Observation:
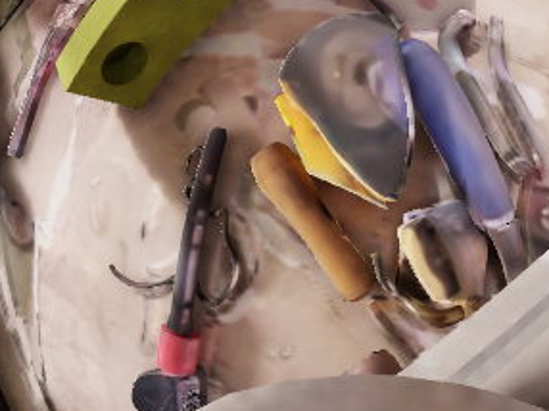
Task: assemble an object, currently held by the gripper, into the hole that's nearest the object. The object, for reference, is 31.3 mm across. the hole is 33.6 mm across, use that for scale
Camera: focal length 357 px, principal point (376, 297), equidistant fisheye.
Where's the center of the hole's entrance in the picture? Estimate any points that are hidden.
(124, 64)
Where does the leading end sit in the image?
(356, 365)
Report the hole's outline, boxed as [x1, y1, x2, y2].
[100, 41, 148, 85]
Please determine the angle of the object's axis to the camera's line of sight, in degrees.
82.2 degrees
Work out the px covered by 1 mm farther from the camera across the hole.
1.1
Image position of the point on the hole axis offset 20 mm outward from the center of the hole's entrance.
(133, 79)
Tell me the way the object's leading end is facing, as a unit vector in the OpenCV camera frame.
[-0.60, -0.76, 0.25]
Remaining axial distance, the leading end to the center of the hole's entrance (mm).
231.4 mm
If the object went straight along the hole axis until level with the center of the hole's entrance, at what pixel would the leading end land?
(133, 57)
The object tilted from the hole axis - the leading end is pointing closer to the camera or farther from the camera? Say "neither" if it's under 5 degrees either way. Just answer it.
Farther
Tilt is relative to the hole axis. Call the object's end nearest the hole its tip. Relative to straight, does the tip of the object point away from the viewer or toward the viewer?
away
